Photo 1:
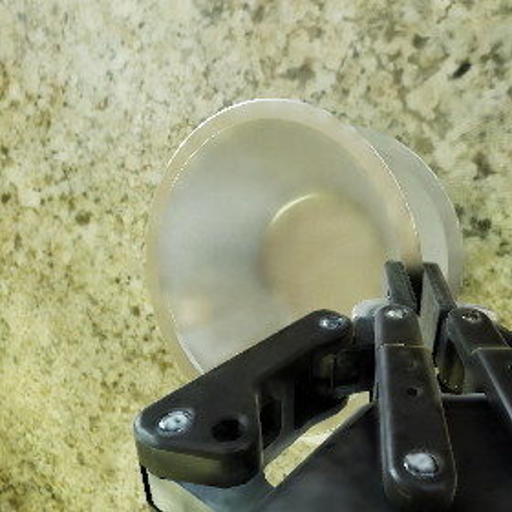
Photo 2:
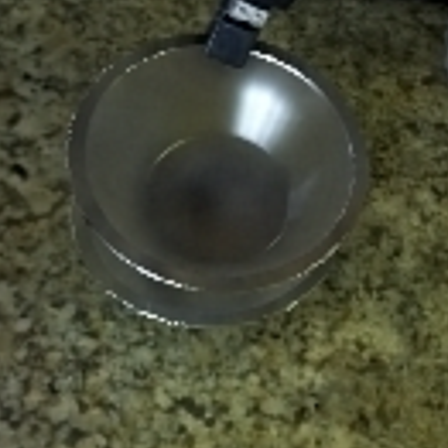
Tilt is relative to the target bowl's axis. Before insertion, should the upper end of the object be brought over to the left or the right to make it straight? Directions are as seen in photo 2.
left
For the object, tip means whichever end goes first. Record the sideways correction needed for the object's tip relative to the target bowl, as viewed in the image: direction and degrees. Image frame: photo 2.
Right, 2°
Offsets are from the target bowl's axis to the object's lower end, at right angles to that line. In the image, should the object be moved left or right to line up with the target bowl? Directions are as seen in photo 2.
Left
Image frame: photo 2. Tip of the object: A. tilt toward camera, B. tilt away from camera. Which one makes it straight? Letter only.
A
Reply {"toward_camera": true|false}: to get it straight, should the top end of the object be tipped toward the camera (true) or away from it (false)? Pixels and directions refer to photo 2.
{"toward_camera": false}
